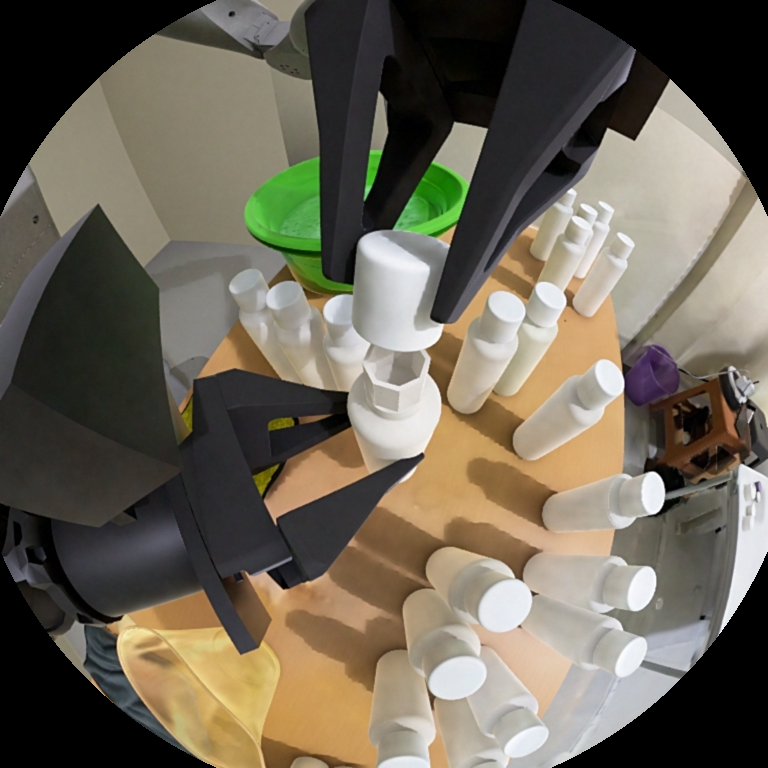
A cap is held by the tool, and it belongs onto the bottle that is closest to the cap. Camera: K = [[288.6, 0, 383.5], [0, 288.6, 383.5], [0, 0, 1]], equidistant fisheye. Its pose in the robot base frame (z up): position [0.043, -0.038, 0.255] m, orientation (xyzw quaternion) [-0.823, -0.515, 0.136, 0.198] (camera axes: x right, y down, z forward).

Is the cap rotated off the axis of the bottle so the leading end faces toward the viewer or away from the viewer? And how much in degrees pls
toward, 15 deg
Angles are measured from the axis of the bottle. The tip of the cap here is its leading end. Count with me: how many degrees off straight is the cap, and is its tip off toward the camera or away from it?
15 degrees, toward the camera.
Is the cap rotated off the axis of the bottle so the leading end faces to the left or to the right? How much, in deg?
left, 7 deg
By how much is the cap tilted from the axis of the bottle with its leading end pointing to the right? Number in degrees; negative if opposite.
-7
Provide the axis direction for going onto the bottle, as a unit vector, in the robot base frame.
[0.00, 0.00, -1.00]
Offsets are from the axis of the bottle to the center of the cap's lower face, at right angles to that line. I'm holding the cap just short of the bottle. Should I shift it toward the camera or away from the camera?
I should shift it toward the camera.
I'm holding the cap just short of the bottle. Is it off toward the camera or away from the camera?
It's off away from the camera.
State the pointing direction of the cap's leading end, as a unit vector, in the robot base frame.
[0.16, -0.23, -0.96]
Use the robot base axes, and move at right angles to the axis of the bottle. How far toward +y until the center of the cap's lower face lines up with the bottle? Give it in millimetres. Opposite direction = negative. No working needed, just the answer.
-2.9
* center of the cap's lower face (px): x=396, y=322
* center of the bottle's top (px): x=396, y=360
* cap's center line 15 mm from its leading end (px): x=405, y=274
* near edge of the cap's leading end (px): x=397, y=352
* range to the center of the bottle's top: 8.4 cm
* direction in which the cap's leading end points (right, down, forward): [-0.12, 0.67, 0.74]
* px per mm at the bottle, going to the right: 3.4
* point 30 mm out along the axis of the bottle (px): x=398, y=282
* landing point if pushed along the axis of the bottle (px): x=396, y=342
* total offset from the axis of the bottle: 6.5 mm
